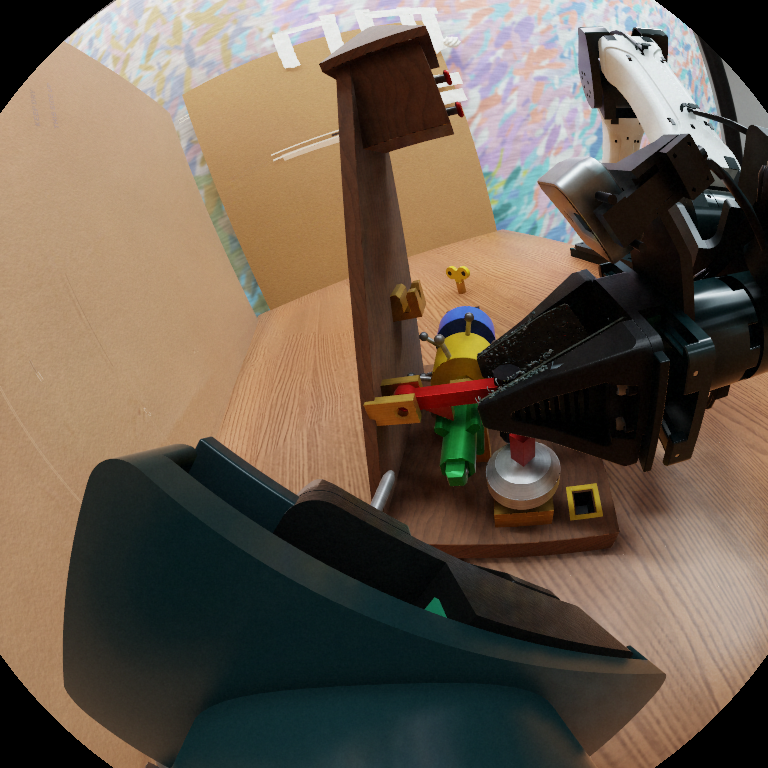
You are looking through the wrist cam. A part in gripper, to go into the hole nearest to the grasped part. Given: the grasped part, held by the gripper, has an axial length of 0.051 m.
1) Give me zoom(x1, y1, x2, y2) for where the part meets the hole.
zoom(310, 380, 490, 560)
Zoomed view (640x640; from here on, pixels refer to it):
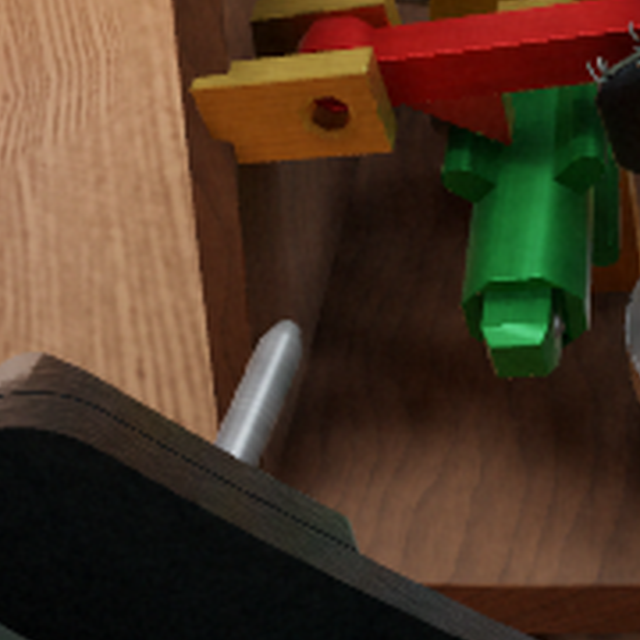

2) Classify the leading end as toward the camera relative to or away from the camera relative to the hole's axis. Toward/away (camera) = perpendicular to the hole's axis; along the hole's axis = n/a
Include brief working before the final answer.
Leading end at (289, 326), hole at (328, 118)
Gap along the axis ≈ 33.3 mm
Pushed straight in, it lands at (336, 156)
Its miss has a component of 34.5 px away from the camera
Scale that way ≈ 4.74 px/mm
Offset = 34.5 / 4.74 = 7.3 mm
Answer: Away

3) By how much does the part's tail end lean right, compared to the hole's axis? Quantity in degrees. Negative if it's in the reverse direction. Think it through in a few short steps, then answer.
Leading end at (289, 326)
20 mm back along its center line: (238, 447)
If it were straight, that would be at (254, 451)
The difference has a component of 16.5 px left
At about 8.18 px/mm, that's 16.5 / 8.18 = 2.0 mm
Its tail end leans asin(2.0 / 20) = 6° that way, so its leading end points right
Answer: -6

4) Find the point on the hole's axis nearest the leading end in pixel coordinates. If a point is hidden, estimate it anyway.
(279, 289)
